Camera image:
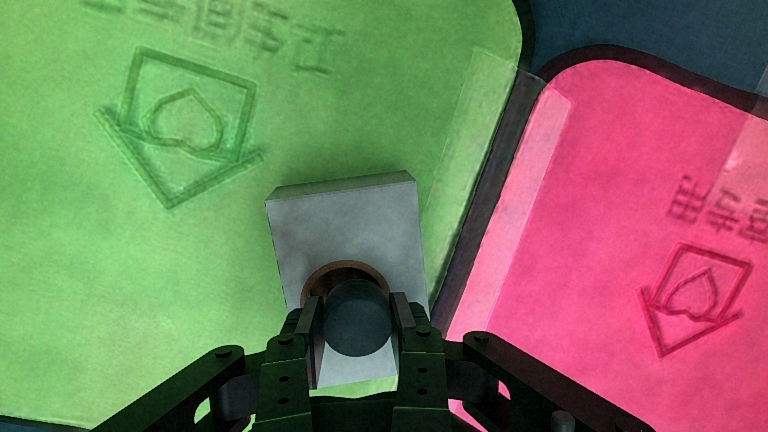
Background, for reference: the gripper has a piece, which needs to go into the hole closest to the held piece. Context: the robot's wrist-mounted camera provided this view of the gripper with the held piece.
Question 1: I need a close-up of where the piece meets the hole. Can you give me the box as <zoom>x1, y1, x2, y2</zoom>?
<zoom>290, 220, 480, 410</zoom>
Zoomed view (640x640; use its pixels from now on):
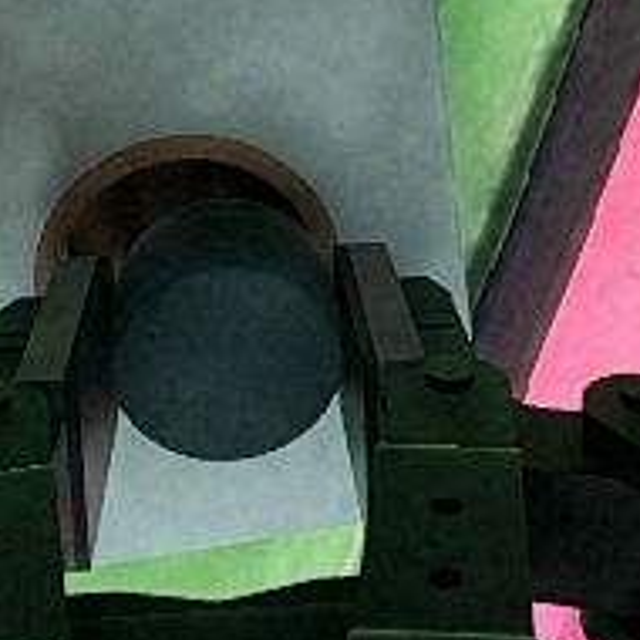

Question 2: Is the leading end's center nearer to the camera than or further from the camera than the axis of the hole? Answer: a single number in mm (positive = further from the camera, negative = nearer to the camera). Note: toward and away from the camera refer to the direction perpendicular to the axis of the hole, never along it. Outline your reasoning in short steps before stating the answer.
Leading end at (224, 291), hole at (189, 277)
Gap along the axis ≈ 3.5 mm
Pushed straight in, it lands at (223, 279)
Its miss has a component of 3.2 px further from the camera
Scale that way ≈ 6.6 px/mm
Offset = 3.2 / 6.6 = 0.5 mm
Answer: 0.5

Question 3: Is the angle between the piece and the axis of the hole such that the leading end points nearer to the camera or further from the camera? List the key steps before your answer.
Leading end at (224, 291)
10 mm back along its center line: (226, 334)
If it were straight, that would be at (226, 328)
The difference has a component of 5.5 px further from the camera
At about 7.01 px/mm, that's 5.5 / 7.01 = 0.8 mm
Its back end leans asin(0.8 / 10) = 5° that way, so its leading end points nearer to the camera
Answer: nearer

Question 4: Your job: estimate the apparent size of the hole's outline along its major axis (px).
258 px

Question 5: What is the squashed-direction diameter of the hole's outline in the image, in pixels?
230 px

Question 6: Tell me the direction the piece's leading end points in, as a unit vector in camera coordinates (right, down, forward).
[-0.09, -0.34, 0.94]

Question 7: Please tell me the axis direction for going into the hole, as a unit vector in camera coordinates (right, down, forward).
[-0.09, -0.26, 0.96]

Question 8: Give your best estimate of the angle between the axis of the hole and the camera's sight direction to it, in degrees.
27°

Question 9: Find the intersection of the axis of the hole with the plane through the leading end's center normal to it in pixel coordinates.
(189, 290)
